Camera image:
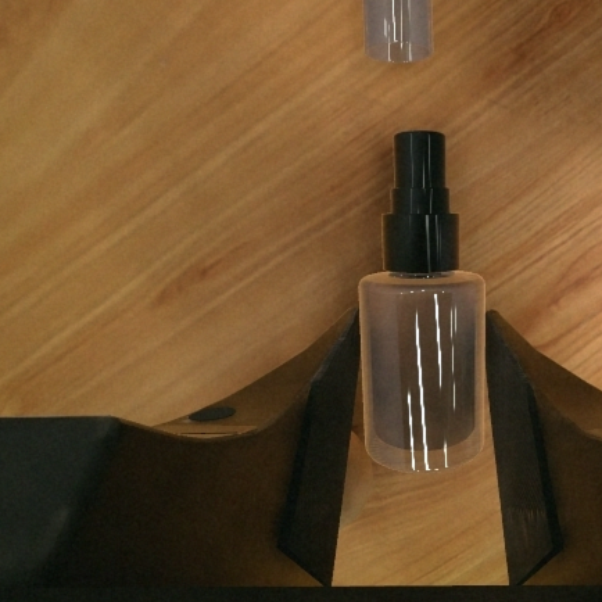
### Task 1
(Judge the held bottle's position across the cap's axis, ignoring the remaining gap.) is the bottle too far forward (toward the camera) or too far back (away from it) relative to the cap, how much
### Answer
too far forward, 7.2 mm

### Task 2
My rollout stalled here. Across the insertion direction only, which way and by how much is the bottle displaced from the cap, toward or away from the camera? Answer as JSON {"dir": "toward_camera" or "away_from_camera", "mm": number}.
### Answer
{"dir": "toward_camera", "mm": 7.2}

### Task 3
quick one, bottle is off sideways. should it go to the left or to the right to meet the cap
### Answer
to the left
